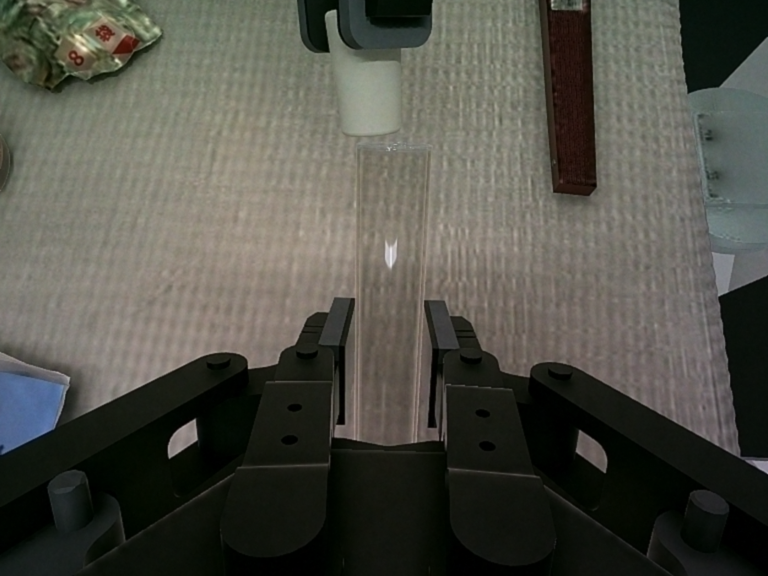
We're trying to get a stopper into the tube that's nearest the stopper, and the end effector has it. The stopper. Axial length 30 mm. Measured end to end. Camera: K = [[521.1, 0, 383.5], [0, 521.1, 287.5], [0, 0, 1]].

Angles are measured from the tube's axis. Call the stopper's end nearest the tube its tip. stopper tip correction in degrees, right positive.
-5
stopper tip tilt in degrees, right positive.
5
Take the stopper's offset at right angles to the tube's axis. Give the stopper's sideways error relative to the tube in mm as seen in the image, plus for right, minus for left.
-6 mm
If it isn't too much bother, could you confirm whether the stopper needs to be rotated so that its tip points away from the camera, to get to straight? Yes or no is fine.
No
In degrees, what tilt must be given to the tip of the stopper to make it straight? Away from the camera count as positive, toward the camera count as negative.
-5°
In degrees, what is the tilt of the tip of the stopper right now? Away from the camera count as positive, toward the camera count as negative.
+5°
